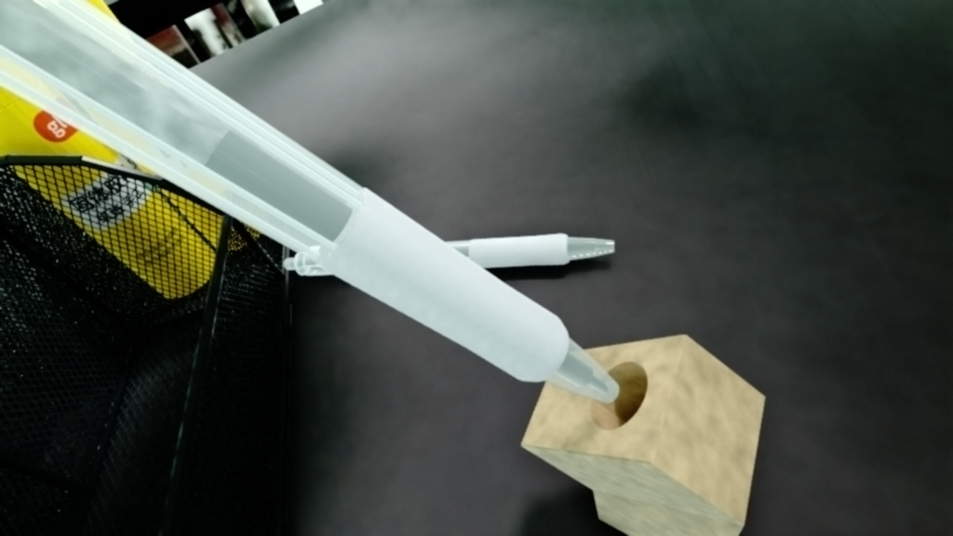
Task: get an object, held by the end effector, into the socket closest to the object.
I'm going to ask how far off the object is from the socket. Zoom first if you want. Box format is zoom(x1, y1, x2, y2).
zoom(440, 236, 740, 536)
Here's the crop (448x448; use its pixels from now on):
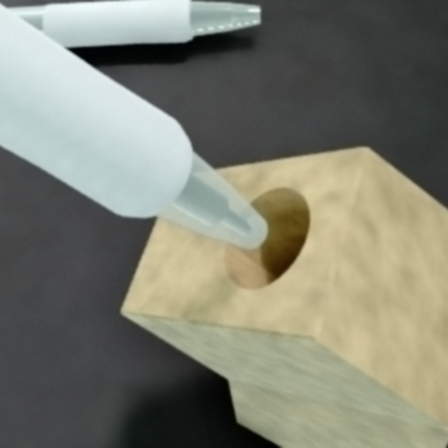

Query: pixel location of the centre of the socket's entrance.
(265, 236)

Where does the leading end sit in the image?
(252, 232)

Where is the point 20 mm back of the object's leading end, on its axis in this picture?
(136, 160)

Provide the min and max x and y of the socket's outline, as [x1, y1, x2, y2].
[224, 187, 310, 290]

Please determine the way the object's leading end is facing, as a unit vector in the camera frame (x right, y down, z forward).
[0.75, 0.50, 0.44]

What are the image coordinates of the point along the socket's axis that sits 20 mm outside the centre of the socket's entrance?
(140, 149)

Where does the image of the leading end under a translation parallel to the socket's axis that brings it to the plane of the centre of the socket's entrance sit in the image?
(266, 241)

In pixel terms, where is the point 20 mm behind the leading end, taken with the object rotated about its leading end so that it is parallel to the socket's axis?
(125, 143)

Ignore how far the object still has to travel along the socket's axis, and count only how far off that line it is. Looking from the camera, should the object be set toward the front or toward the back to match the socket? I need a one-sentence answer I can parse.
It should be set toward the back.

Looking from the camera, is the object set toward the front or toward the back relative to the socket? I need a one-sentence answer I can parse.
It is set toward the front.

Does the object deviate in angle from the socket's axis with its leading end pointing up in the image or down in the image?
Up

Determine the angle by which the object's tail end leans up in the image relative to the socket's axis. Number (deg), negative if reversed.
-2

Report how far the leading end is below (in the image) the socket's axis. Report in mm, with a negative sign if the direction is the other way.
0

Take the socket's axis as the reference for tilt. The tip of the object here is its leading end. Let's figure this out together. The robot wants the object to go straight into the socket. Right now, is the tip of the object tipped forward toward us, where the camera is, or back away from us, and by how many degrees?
Back away from us, 11 degrees.

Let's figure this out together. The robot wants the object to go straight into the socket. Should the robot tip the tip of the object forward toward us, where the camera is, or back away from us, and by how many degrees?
Forward toward us, 11 degrees.

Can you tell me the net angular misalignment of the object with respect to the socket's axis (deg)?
12°
